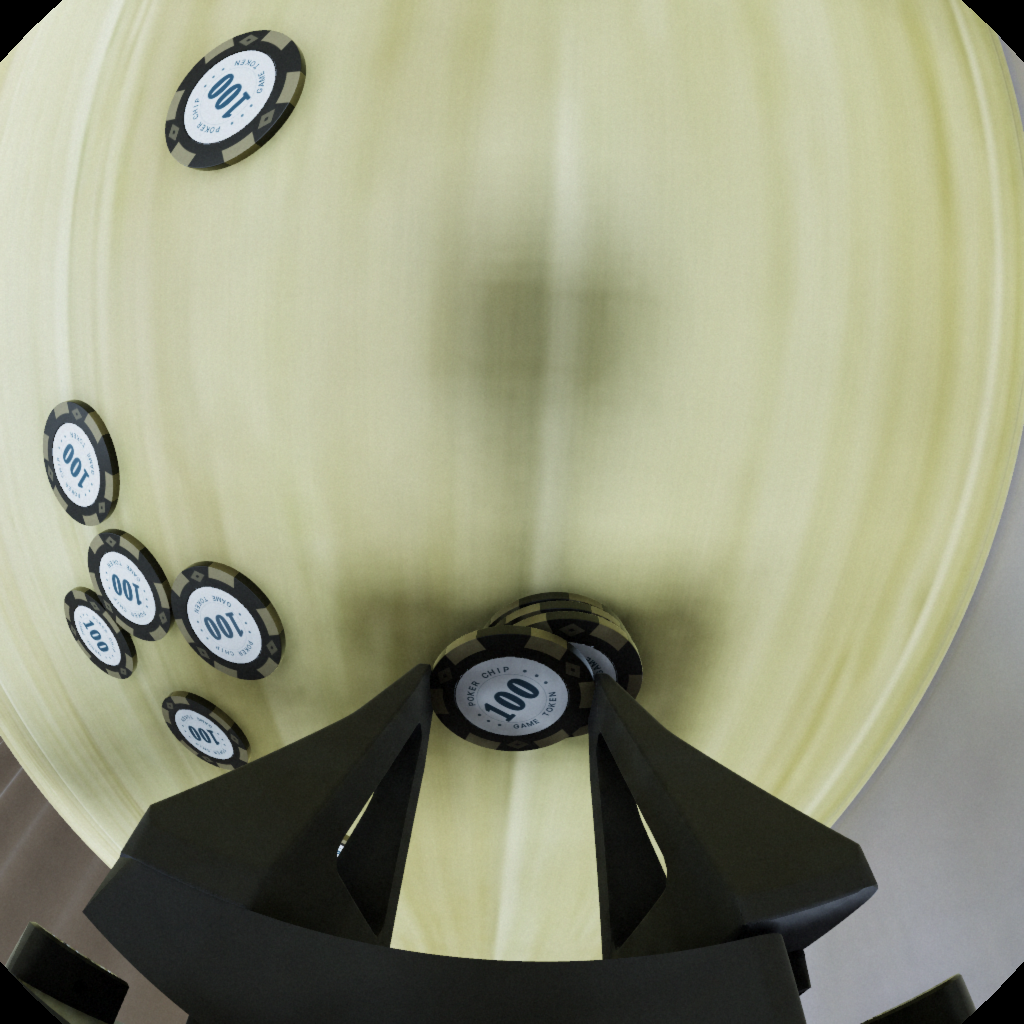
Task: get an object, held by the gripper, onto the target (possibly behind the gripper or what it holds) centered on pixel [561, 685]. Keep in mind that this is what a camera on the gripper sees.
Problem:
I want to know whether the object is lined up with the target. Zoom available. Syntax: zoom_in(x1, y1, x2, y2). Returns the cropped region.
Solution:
zoom_in(290, 480, 760, 950)
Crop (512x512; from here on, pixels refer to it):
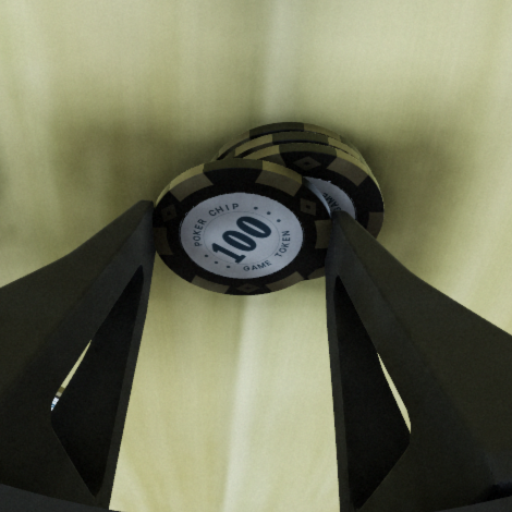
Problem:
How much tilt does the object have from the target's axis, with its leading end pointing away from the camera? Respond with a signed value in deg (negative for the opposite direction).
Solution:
0
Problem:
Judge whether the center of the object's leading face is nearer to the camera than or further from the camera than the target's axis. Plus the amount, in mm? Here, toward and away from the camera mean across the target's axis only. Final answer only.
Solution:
0.7 mm further
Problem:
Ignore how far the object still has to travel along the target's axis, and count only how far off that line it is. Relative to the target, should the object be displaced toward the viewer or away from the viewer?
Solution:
Toward the viewer
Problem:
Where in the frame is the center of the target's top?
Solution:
(296, 223)
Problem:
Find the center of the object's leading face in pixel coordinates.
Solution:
(241, 229)
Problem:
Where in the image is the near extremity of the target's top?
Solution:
(297, 150)
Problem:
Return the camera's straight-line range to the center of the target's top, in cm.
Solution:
11.7 cm
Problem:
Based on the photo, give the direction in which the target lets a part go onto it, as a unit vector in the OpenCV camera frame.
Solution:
[0.03, -0.36, 0.93]
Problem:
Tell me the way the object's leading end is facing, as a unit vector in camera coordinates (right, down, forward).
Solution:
[0.03, -0.37, 0.93]
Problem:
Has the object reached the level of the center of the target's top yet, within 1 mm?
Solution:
yes
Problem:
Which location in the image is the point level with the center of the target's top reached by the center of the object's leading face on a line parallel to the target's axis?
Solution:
(241, 227)
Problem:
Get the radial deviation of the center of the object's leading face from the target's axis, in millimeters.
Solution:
12.2
